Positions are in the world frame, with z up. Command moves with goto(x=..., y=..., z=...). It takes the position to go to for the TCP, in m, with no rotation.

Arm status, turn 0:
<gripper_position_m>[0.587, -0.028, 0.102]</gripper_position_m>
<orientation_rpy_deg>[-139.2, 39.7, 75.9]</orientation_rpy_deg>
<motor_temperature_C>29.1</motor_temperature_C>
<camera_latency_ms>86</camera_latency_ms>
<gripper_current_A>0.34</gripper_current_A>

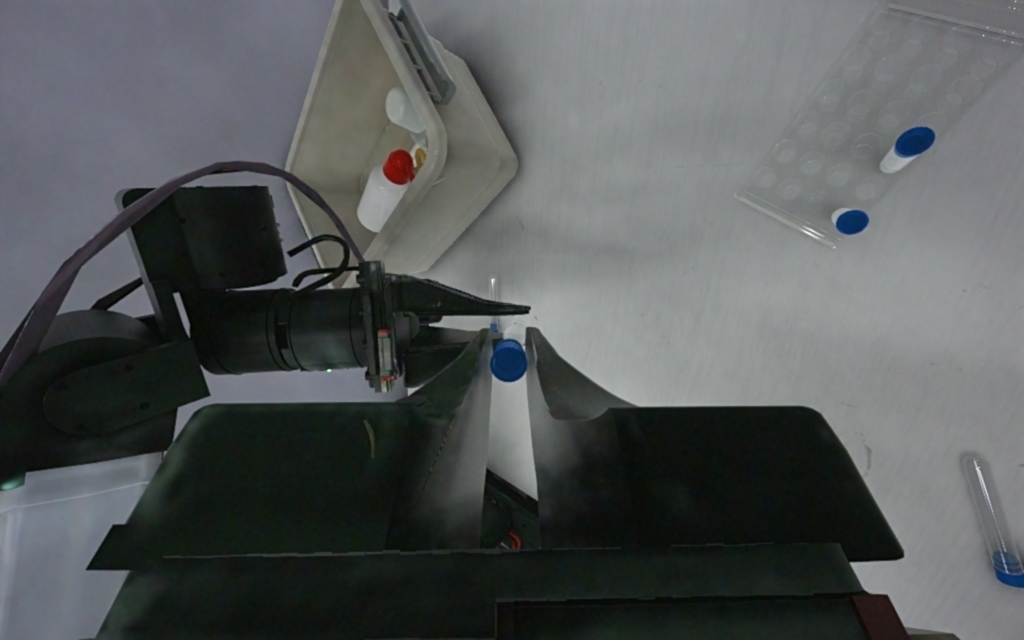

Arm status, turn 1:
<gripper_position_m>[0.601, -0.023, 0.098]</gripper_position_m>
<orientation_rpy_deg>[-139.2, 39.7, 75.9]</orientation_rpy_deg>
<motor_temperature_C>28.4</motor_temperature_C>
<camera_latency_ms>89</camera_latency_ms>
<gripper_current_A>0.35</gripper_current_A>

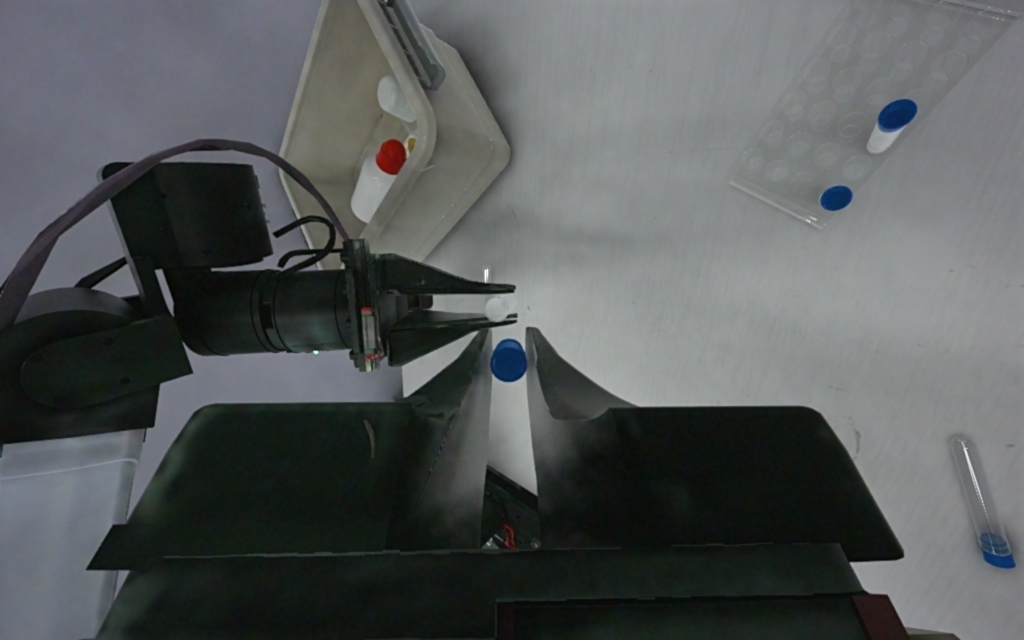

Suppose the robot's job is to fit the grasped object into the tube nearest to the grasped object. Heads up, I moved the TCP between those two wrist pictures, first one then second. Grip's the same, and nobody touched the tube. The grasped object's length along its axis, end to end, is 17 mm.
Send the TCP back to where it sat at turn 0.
goto(x=0.587, y=-0.028, z=0.102)
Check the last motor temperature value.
28.4 C
